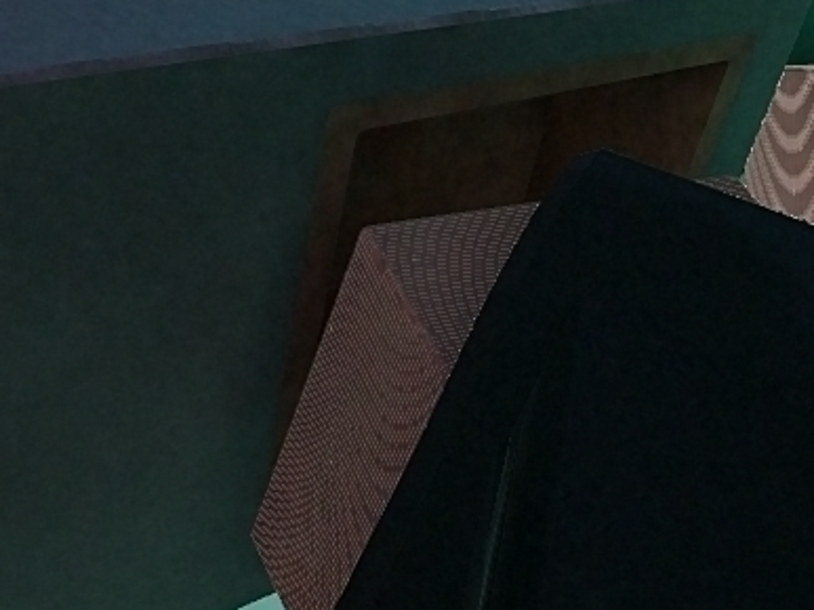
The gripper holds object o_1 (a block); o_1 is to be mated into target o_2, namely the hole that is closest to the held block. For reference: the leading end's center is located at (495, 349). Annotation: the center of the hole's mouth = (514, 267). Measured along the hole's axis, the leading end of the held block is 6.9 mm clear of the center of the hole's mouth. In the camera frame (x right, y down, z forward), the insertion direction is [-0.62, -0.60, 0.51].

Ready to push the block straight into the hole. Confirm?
Not yet. Tilt the block's rear end 6° right, pivoting on its leading end. Turn it 4° counterclockwise, as seen from its rear end. Move the block 5 mm right and 4 mm farther from the camera. Then push it straight in.
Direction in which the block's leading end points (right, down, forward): [-0.54, -0.68, 0.50]
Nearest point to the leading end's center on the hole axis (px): (565, 326)
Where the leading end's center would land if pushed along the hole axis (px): (444, 286)
